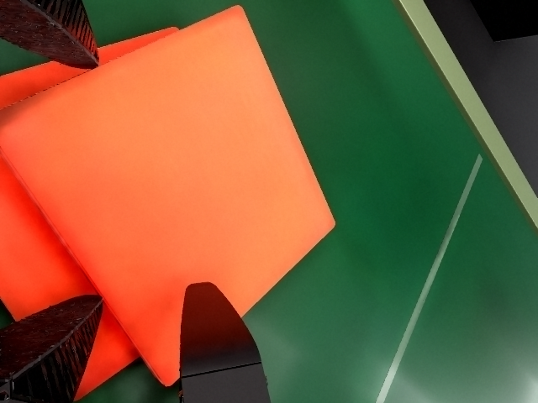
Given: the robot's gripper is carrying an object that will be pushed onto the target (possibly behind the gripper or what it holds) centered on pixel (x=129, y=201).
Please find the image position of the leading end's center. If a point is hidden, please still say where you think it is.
(193, 187)

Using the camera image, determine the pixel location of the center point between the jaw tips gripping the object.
(112, 183)

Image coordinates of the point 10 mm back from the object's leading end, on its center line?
(203, 188)

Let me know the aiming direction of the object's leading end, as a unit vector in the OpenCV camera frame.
[-0.62, -0.06, 0.78]

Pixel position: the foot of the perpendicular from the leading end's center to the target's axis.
(137, 200)

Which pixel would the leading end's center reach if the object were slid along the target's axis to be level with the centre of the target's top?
(184, 189)

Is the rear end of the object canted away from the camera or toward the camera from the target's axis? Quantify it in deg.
away, 1°

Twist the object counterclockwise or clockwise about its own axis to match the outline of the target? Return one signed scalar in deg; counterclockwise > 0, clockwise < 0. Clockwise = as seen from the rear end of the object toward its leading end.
-7

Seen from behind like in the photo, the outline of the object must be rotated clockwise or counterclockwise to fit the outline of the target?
clockwise

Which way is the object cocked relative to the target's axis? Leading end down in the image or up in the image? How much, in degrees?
up, 7°

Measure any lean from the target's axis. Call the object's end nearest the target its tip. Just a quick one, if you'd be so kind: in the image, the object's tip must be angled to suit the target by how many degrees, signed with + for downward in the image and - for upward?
+7°

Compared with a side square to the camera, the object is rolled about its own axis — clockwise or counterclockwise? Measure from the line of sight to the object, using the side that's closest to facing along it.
counterclockwise

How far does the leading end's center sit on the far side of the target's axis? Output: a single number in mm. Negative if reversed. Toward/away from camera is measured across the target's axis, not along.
29.1
